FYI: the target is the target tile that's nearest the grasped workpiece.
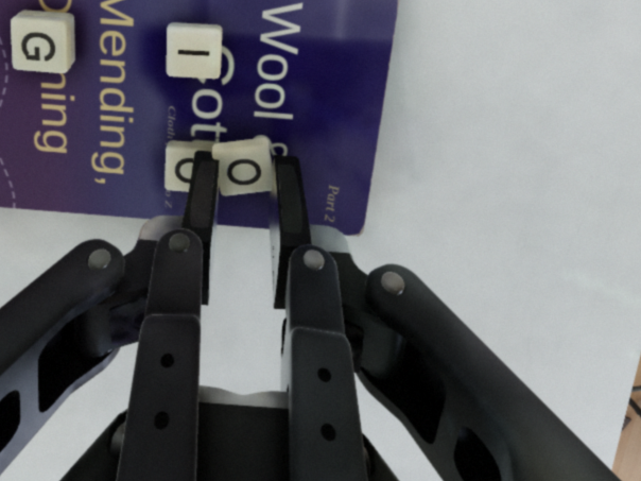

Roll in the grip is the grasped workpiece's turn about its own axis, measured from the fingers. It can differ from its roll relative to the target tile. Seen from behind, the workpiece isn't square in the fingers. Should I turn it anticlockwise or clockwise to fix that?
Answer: clockwise
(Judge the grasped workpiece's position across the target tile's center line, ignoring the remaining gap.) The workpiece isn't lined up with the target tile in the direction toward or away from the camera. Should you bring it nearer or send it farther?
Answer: Farther
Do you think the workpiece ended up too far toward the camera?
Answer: Yes
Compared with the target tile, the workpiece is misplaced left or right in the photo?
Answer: Right
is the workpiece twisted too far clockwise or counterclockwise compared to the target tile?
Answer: counterclockwise
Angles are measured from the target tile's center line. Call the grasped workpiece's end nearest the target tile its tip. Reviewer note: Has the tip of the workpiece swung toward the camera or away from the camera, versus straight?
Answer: The tip has swung 4° toward the camera.
